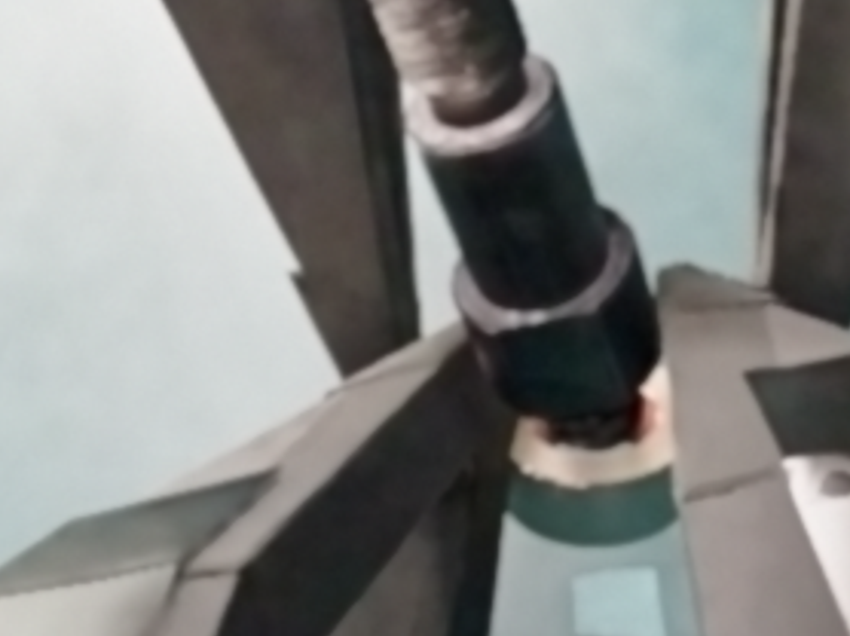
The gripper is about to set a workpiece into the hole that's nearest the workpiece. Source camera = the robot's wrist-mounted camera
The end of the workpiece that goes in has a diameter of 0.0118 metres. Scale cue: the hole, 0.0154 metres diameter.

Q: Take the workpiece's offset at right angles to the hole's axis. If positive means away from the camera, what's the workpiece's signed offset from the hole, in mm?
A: -3.6 mm
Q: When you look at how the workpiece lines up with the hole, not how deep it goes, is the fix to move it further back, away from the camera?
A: Yes
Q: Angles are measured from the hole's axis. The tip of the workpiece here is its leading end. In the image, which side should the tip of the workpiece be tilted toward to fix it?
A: Left
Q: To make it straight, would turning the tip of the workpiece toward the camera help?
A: Yes
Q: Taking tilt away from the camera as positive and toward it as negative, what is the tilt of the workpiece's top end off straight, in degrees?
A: -12°
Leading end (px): (598, 418)
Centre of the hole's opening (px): (592, 414)
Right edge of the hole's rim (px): (657, 412)
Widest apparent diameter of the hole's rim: 129 px
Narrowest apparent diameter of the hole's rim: 81 px
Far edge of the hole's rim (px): (591, 375)
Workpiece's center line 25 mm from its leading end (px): (543, 271)
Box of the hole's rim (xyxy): [528, 375, 657, 456]
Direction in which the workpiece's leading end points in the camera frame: [0.30, 0.67, 0.68]
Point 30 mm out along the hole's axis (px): (585, 197)
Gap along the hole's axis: 2.3 mm
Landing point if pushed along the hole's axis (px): (598, 433)
